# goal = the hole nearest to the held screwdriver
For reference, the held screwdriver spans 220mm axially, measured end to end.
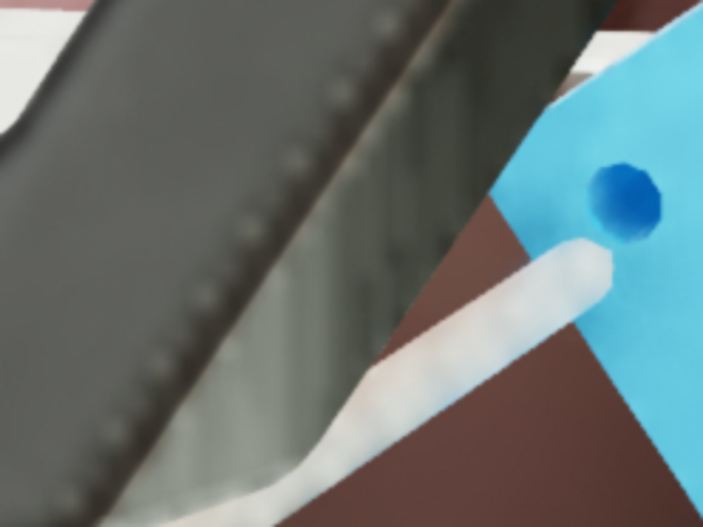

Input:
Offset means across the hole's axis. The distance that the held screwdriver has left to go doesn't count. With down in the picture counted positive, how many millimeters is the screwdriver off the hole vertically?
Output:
3.5 mm
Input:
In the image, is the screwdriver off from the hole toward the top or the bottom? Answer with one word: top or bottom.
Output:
bottom
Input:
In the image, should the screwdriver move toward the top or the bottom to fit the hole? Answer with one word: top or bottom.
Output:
top
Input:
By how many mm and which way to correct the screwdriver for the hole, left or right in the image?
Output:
0.8 mm right
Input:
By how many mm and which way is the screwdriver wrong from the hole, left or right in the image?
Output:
0.8 mm left
